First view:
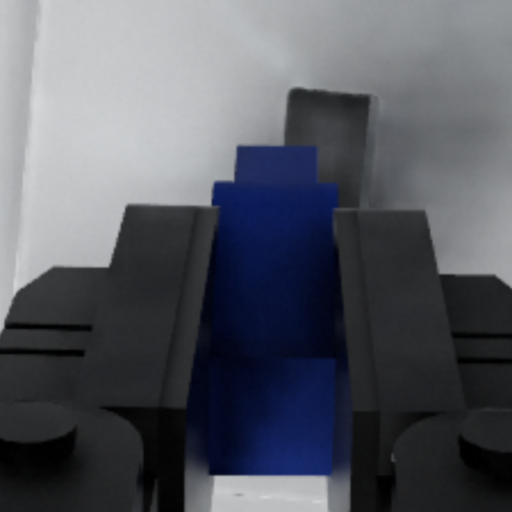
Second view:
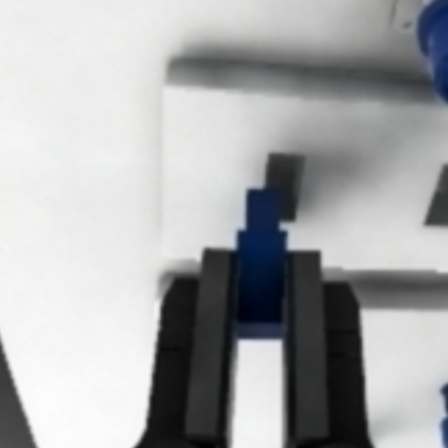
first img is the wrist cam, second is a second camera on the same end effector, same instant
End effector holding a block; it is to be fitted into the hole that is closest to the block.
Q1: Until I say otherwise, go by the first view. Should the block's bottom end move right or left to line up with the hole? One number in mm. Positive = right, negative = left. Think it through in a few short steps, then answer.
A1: Leading end at (276, 247), hole at (322, 208)
Gap along the axis ≈ 3.9 mm
Pushed straight in, it lands at (275, 237)
Its miss has a component of 46.8 px left
Scale that way ≈ 12.06 px/mm
Offset = 46.8 / 12.06 = 3.9 mm
Answer: +3.9
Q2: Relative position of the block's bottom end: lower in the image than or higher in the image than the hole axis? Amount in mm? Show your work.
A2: Leading end at (276, 247), hole at (322, 208)
Gap along the axis ≈ 3.9 mm
Pushed straight in, it lands at (275, 237)
Its miss has a component of 28.4 px toward the bottom of the picture
Scale that way ≈ 11.92 px/mm
Offset = 28.4 / 11.92 = 2.4 mm
Answer: 2.4 mm lower
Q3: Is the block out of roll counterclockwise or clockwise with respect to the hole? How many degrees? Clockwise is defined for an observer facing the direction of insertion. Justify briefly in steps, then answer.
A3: Across its leading end, its midline runs from (236, 246) to (316, 247)
Matched to the hole, that would run from (236, 243) to (316, 250)
So it's rolled about 5° counterclockwise
Answer: 5° counterclockwise
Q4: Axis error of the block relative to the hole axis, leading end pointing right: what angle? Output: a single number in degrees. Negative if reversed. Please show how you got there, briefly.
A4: Leading end at (276, 247)
20 mm back along its center line: (272, 373)
If it were straight, that would be at (279, 305)
The difference has a component of 6.9 px left
At about 13.85 px/mm, that's 6.9 / 13.85 = 0.5 mm
Its rear end leans asin(0.5 / 20) = 1° that way, so its leading end points right
Answer: +1
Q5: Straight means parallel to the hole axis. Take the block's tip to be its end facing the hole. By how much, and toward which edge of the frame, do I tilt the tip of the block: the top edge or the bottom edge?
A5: 15° toward the bottom edge
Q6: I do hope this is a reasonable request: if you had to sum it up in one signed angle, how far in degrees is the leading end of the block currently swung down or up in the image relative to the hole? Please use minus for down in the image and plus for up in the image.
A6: +15°
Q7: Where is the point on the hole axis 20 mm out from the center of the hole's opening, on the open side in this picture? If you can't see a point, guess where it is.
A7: (331, 260)
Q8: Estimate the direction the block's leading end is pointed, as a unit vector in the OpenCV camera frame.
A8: [-0.01, -0.36, 0.93]
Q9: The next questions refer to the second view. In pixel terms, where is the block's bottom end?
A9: (263, 211)
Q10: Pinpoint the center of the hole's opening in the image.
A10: (282, 189)
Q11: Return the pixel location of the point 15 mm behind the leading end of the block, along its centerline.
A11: (261, 278)
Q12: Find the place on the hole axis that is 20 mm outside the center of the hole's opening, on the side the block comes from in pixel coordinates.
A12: (284, 264)
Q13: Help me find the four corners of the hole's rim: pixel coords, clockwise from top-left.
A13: (268, 152), (306, 155), (295, 222), (259, 220)
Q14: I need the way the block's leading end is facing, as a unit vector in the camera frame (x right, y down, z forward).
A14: [0.03, -0.78, 0.62]
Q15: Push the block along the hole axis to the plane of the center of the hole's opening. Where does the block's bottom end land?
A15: (263, 197)
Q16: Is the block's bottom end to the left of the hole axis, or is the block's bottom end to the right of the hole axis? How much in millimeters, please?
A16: 3.9 mm left
